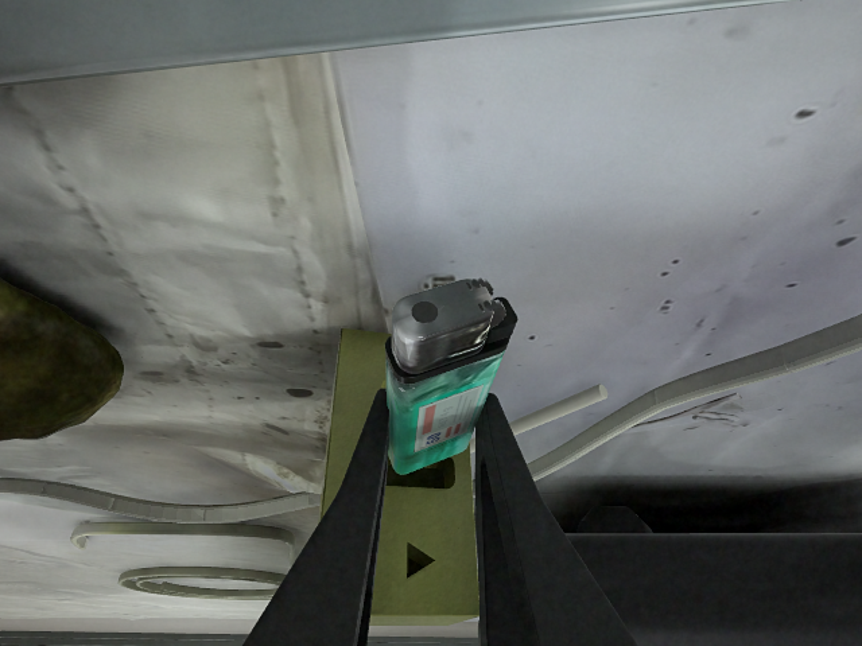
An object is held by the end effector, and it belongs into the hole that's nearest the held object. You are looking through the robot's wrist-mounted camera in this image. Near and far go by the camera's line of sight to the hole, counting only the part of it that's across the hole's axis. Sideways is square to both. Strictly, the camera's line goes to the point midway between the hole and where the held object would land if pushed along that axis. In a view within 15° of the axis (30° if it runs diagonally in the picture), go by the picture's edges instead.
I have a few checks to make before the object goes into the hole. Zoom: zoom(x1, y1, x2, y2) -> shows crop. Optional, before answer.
zoom(300, 250, 600, 550)
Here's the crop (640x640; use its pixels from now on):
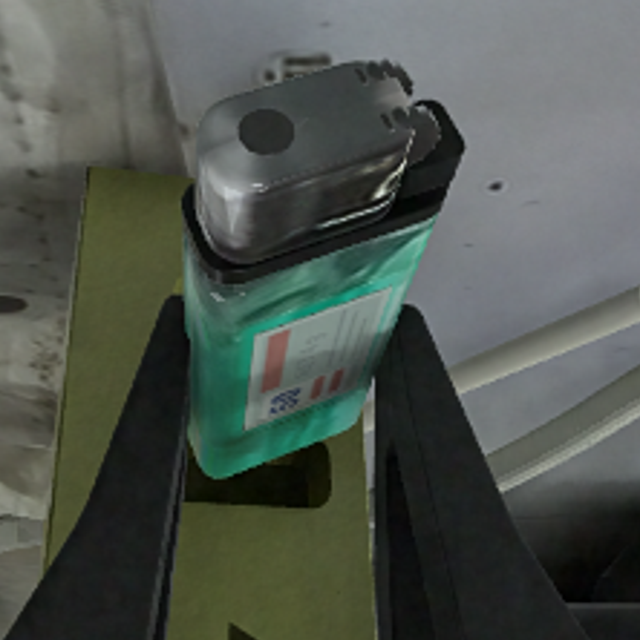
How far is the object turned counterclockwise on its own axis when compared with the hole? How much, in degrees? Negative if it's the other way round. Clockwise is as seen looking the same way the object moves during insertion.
22
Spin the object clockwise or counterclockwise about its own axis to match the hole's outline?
clockwise
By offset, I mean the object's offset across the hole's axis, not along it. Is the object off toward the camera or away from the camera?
away from the camera
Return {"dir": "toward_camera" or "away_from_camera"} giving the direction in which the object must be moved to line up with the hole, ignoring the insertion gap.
{"dir": "toward_camera"}
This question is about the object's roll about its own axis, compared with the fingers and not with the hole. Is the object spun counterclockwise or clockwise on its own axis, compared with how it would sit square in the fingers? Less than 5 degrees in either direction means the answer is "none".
counterclockwise
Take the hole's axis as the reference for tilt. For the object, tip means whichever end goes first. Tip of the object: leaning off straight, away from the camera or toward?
Away
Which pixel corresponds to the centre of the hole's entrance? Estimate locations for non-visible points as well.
(249, 467)
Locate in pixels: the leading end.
(273, 422)
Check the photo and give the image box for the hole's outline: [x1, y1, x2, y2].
[164, 427, 331, 508]
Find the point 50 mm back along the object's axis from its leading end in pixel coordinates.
(302, 268)
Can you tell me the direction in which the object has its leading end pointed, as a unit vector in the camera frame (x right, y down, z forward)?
[-0.07, 0.54, 0.84]
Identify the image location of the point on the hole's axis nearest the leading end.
(270, 434)
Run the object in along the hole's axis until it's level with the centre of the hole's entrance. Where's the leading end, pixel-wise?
(252, 456)
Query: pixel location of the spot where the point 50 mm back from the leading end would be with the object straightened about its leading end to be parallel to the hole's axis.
(374, 258)
